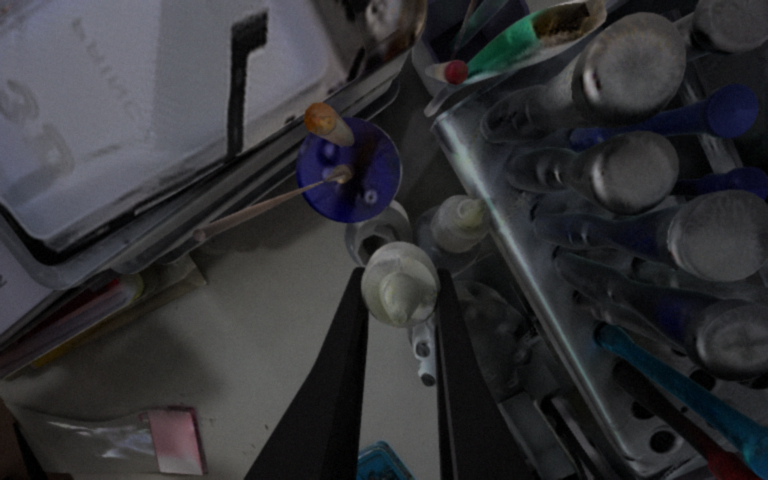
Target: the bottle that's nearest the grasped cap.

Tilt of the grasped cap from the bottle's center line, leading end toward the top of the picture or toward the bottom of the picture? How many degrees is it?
4° down
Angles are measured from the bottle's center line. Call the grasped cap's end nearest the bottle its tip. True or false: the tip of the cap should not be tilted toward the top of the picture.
False
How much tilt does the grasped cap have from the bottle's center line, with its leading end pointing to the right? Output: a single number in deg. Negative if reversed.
+1
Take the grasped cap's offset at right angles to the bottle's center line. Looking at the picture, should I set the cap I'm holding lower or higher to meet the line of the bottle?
lower
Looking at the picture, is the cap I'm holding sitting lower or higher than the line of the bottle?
higher
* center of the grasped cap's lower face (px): (400, 275)
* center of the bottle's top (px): (374, 252)
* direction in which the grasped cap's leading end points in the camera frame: [0.07, -0.13, 0.99]
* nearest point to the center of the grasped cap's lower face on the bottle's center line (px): (365, 278)
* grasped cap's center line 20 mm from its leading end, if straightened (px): (399, 296)
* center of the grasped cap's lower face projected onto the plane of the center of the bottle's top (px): (401, 249)
